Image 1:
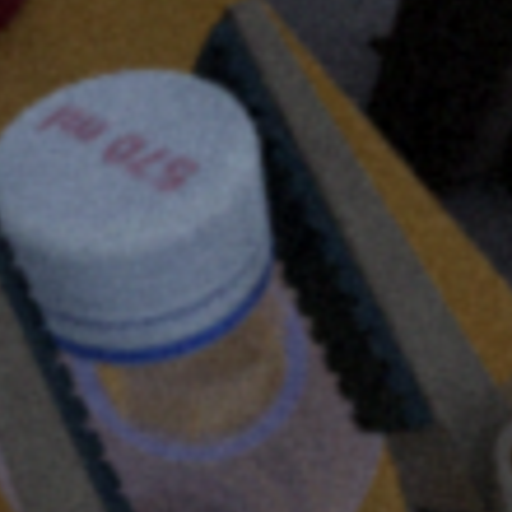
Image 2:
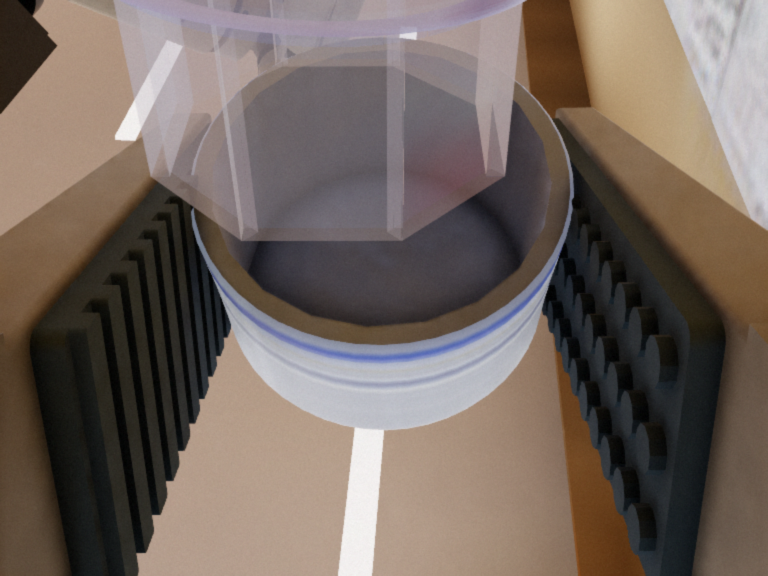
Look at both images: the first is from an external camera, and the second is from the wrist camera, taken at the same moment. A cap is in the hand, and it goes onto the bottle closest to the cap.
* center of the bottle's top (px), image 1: (187, 306)
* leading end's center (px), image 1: (146, 266)
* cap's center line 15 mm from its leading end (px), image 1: (125, 182)
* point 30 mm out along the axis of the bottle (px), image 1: (192, 191)
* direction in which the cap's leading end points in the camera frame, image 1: [0.15, 0.71, 0.69]
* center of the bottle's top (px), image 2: (333, 137)
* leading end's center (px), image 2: (380, 175)
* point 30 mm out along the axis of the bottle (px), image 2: (345, 392)
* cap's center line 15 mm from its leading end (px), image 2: (383, 263)
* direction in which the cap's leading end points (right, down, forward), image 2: [-0.02, -0.49, -0.87]
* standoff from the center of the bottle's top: 6.9 mm
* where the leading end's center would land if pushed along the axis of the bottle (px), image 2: (380, 106)
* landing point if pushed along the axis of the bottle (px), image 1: (147, 289)
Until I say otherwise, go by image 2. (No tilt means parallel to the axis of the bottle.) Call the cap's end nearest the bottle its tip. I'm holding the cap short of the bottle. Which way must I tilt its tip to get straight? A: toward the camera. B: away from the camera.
B
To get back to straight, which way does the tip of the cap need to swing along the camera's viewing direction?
Away from the camera
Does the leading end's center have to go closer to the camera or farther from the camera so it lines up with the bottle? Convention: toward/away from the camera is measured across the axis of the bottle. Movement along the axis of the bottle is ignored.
closer
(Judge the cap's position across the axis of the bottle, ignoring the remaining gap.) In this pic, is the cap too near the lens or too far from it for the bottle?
Too far
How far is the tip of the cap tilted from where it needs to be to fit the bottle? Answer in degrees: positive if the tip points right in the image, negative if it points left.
-2°
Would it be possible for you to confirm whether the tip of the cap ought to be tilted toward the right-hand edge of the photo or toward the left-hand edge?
It ought to be tilted toward the right-hand edge.
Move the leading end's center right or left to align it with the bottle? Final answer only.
left
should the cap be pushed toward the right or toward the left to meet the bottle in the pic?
toward the left
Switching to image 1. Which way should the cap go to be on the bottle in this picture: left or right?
right
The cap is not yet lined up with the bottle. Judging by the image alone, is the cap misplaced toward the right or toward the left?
Toward the left
